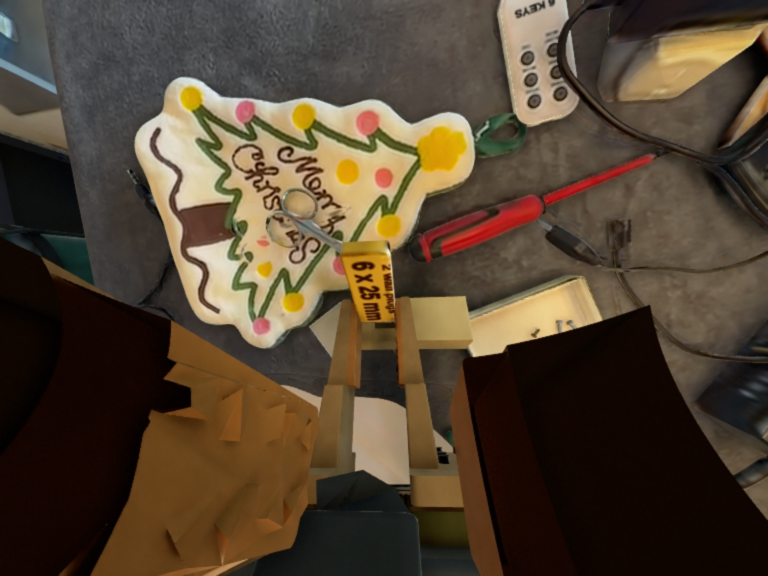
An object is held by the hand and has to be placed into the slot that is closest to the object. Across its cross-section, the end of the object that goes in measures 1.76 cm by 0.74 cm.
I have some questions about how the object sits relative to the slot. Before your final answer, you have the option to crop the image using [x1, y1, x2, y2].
[310, 210, 450, 350]
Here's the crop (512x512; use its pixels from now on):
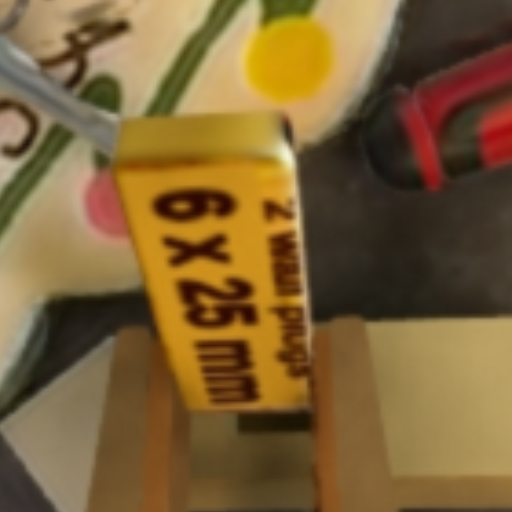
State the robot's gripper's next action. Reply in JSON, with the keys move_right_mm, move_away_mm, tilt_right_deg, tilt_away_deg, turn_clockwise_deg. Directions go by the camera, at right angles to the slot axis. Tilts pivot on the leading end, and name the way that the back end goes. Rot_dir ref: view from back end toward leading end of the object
{"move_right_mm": 5.3, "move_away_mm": 0.9, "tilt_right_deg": -3, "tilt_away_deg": -12, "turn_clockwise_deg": 0}
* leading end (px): [249, 392]
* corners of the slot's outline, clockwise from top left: [227, 376], [358, 372], [361, 431], [224, 434]
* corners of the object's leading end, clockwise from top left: [185, 371], [316, 368], [316, 414], [180, 417]
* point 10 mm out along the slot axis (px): [286, 375]
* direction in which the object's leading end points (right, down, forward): [0.08, 0.67, 0.74]
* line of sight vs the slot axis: 21 degrees
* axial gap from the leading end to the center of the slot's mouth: 9.6 mm
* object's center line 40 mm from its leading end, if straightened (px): [196, 222]
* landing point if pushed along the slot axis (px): [257, 418]
